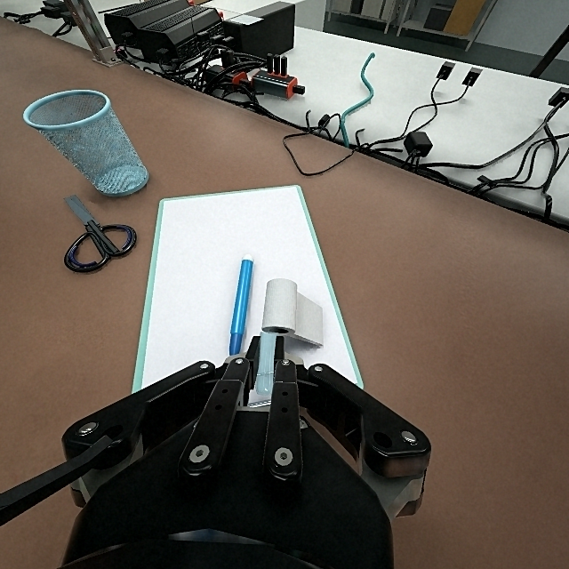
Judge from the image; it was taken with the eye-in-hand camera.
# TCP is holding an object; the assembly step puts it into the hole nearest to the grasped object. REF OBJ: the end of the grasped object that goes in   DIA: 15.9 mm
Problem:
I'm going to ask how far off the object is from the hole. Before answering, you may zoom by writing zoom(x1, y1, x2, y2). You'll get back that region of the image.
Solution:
zoom(220, 320, 340, 440)
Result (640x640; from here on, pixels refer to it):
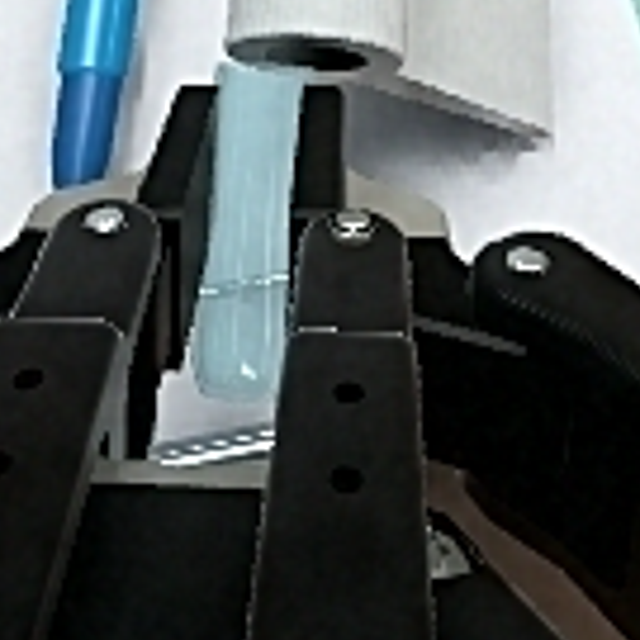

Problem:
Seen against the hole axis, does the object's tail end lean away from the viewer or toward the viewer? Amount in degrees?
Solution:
away, 8°

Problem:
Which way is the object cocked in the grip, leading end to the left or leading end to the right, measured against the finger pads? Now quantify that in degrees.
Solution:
right, 1°

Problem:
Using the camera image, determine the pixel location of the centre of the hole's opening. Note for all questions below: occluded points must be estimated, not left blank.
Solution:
[314, 58]

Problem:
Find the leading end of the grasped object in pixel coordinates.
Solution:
[266, 67]

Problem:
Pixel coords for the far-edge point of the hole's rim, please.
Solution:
[312, 71]

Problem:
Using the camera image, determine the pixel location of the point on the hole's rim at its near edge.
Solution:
[316, 45]

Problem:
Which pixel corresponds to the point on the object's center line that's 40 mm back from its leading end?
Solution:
[247, 353]

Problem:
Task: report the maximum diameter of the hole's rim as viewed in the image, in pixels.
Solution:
107 px

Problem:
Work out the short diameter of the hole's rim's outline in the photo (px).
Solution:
26 px

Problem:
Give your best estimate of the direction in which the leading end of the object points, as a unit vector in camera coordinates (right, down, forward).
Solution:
[0.05, -0.95, 0.32]

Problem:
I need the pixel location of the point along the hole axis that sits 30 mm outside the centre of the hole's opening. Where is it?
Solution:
[298, 266]

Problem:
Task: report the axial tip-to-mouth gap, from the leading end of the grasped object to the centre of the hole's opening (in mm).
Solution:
2.0 mm

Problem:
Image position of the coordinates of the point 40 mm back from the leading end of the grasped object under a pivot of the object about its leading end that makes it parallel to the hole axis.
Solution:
[238, 357]
